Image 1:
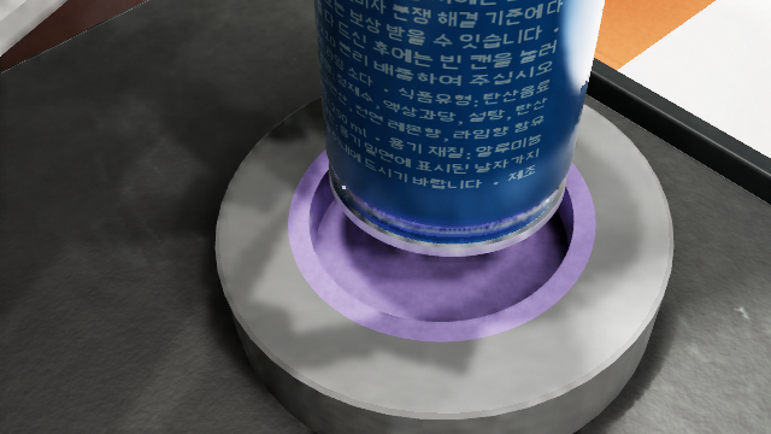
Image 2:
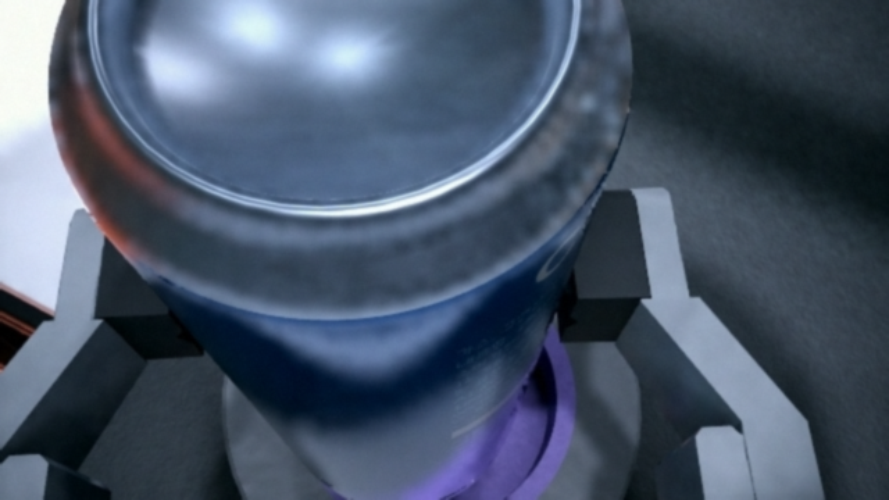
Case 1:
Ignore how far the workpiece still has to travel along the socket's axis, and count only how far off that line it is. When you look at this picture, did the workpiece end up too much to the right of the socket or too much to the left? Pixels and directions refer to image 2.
left

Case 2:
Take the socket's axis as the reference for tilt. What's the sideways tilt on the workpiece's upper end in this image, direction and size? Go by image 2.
Left, 5.0°

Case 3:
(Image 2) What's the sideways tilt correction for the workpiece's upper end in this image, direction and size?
Right, 5.0°

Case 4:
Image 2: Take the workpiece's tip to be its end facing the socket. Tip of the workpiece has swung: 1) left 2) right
2

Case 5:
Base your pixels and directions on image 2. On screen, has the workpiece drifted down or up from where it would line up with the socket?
Down

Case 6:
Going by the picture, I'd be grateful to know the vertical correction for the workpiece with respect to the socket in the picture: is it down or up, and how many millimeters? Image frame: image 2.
Up, 2 mm
